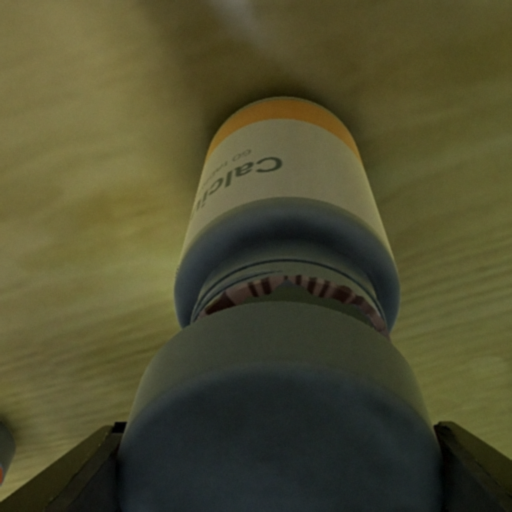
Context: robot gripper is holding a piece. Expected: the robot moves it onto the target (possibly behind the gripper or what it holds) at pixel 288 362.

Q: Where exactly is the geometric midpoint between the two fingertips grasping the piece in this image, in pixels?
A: [277, 453]
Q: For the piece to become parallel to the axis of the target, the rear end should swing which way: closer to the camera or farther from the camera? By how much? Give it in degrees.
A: farther, 7°
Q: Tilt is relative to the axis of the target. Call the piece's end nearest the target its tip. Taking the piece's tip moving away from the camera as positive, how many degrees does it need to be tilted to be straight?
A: -7°
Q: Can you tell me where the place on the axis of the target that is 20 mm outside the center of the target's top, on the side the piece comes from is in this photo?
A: [291, 446]
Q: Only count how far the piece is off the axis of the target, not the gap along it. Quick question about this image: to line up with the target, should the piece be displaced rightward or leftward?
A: It should be displaced rightward.
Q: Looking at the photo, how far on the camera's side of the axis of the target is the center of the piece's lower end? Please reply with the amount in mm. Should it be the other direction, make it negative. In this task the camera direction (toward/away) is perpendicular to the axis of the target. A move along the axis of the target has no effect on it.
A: -2
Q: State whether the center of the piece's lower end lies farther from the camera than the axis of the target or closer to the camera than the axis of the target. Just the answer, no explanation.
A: farther
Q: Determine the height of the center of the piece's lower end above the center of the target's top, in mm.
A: 14 mm
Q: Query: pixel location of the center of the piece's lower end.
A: [278, 424]
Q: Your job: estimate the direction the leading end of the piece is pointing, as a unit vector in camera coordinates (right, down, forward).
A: [0.03, -0.44, 0.90]
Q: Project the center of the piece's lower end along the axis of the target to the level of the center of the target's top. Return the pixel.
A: [277, 368]
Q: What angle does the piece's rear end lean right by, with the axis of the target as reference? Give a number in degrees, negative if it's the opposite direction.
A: 0
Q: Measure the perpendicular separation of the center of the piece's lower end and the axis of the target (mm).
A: 3 mm
